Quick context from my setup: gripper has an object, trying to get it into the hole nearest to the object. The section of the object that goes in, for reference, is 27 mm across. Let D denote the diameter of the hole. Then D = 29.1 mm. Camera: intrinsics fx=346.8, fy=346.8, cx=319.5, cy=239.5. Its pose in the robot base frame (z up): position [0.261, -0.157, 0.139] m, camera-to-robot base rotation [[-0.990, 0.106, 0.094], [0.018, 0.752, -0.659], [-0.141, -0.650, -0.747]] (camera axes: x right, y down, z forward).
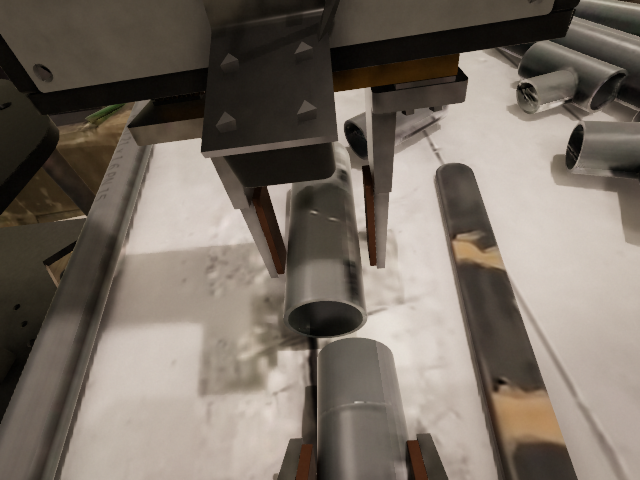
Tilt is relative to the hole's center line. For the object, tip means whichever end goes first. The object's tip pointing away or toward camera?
away

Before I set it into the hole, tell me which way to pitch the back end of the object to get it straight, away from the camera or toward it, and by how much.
Away from the camera by 11°

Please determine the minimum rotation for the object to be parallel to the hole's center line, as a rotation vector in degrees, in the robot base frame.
[-11, 0, 1]

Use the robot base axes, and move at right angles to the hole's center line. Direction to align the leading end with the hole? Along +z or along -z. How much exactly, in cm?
0.16 cm -z

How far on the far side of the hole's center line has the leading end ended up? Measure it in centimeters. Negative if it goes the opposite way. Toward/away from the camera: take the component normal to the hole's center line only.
-0.24

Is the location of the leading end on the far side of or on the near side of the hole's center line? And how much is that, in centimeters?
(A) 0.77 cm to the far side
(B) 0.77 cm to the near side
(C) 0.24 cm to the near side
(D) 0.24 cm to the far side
C

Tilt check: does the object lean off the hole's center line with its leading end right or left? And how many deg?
2 deg right

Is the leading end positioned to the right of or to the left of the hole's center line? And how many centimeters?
1.03 cm right

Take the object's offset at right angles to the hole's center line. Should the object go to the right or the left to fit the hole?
It should go to the left.

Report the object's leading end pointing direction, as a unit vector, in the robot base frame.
[-0.02, -0.98, -0.18]

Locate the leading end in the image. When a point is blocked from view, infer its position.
x=355, y=360

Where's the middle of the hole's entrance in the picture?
x=325, y=319

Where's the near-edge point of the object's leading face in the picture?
x=355, y=337

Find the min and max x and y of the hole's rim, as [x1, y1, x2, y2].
[288, 299, 362, 335]

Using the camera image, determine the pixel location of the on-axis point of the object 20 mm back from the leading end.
x=358, y=418

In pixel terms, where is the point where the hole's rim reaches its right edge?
x=362, y=317

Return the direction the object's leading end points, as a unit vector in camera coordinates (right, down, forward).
[0.03, -0.63, 0.78]

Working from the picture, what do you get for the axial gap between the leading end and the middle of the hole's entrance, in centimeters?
1.76

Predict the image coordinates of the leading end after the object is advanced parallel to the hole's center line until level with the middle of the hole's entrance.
x=351, y=314

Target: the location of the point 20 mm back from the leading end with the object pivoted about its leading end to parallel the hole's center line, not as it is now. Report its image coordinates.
x=360, y=422

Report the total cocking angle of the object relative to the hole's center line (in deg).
11
